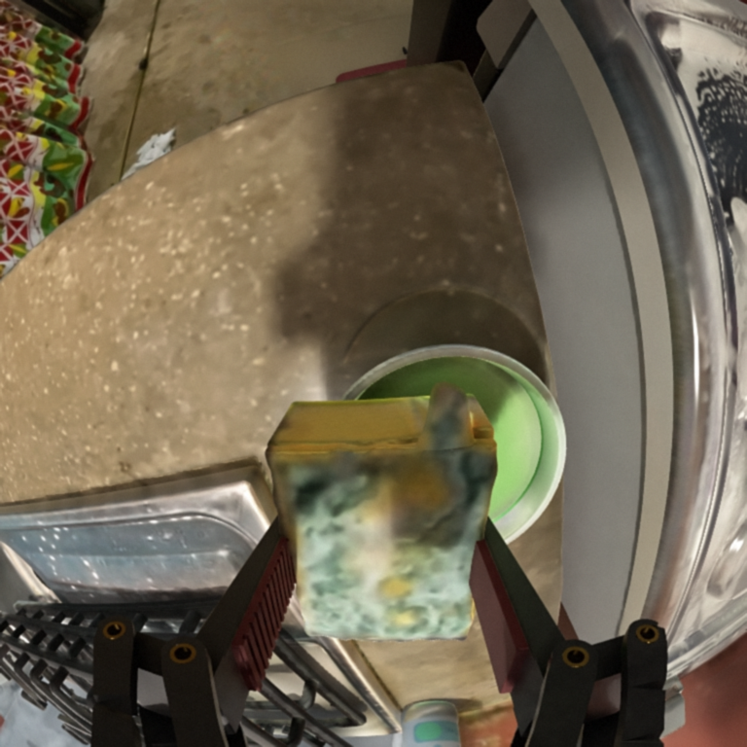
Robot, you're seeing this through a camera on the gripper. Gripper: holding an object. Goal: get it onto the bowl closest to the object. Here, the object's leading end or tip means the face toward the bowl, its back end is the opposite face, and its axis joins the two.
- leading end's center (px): (386, 499)
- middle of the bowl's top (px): (448, 475)
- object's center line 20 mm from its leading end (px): (386, 527)
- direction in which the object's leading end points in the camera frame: [0.03, -0.25, 0.97]
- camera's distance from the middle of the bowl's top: 16.9 cm
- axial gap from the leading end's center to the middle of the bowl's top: 6.0 mm
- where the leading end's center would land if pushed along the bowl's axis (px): (386, 492)

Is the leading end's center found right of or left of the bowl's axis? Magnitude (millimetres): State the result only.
29.3 mm left

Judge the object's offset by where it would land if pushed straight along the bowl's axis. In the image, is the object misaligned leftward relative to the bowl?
Yes

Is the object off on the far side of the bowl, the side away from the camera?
Yes

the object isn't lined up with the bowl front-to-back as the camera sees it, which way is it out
back, away from the camera

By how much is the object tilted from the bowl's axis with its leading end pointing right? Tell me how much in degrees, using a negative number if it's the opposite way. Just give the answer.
0.5
